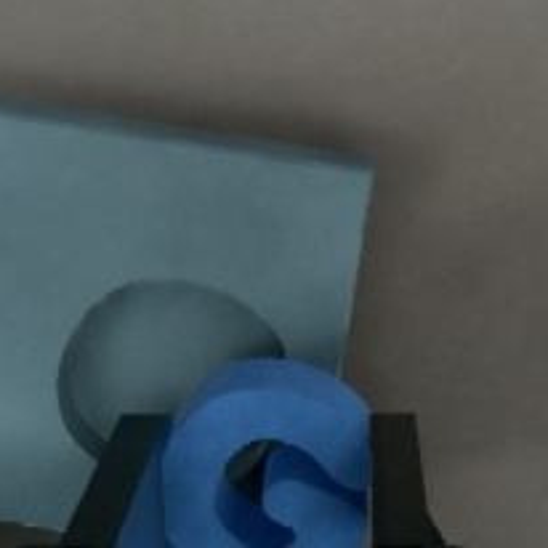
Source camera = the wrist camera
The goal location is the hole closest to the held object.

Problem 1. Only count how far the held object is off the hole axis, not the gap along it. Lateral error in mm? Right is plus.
18 mm
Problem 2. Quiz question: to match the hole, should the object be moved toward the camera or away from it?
Toward it
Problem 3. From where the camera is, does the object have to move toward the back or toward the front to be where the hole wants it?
front
